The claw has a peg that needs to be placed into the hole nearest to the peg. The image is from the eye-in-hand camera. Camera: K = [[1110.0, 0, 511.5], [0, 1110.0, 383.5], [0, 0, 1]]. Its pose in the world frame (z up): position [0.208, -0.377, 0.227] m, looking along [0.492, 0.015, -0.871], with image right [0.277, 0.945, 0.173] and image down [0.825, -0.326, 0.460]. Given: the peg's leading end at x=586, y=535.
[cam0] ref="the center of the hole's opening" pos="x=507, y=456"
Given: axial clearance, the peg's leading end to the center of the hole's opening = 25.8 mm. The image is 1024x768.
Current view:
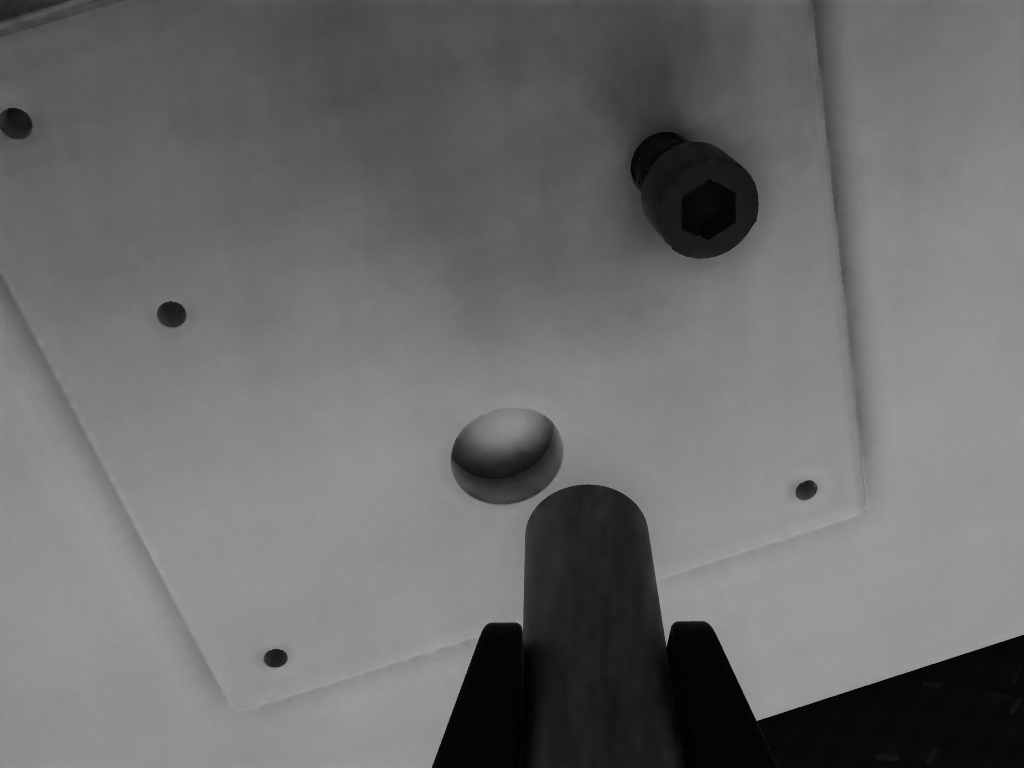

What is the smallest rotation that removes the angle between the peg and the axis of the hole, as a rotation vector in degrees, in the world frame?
[-10, 5, 0]

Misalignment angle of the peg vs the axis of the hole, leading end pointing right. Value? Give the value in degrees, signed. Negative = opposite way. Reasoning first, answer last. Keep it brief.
Leading end at x=586, y=535
30 mm back along its center line: x=596, y=693
If it were straight, that would be at x=651, y=696
The difference has a component of 50.1 px left
At about 9.33 px/mm, that's 50.1 / 9.33 = 5.4 mm
Its rear end leans asin(5.4 / 30) = 10° that way, so its leading end points right
Final answer: 10

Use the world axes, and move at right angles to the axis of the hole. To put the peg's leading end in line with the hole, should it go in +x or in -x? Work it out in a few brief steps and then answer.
Move right ≈ -6.7 mm, along [-0.02, 1.00, 0.00]
Move away from the camera ≈ 1.1 mm, along [1.00, 0.02, 0.00]
x: -6.7 × -0.02 + 1.1 × 1.0 = 1.2 mm
Final answer: +x

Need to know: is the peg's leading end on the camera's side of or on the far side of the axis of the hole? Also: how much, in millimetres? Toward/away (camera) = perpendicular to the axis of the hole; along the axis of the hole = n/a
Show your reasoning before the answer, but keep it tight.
Leading end at x=586, y=535, hole at x=507, y=456
Gap along the axis ≈ 25.8 mm
Pushed straight in, it lands at x=547, y=436
Its miss has a component of 5.9 px towards the camera
Scale that way ≈ 5.56 px/mm
Offset = 5.9 / 5.56 = 1.1 mm
Final answer: 1.1 mm to the camera's side

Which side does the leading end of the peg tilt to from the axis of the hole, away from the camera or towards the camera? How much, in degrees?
5° away

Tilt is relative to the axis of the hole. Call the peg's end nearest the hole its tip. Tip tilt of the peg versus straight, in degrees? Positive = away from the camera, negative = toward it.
+5°

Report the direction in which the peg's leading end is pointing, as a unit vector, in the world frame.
[0.08, 0.18, -0.98]

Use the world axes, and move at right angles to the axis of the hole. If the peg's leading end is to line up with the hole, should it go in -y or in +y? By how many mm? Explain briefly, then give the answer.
Move right ≈ -6.7 mm, along [-0.02, 1.00, 0.00]
Move away from the camera ≈ 1.1 mm, along [1.00, 0.02, 0.00]
y: -6.7 × 1.0 + 1.1 × 0.02 = -6.7 mm
Final answer: 6.7 mm -y

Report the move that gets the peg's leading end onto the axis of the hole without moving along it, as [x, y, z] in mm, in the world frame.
[1.2, -6.6, 0.0]
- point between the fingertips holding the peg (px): x=581, y=637
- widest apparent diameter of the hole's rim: 113 px
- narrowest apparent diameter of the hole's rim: 95 px
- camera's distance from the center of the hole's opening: 16.9 cm
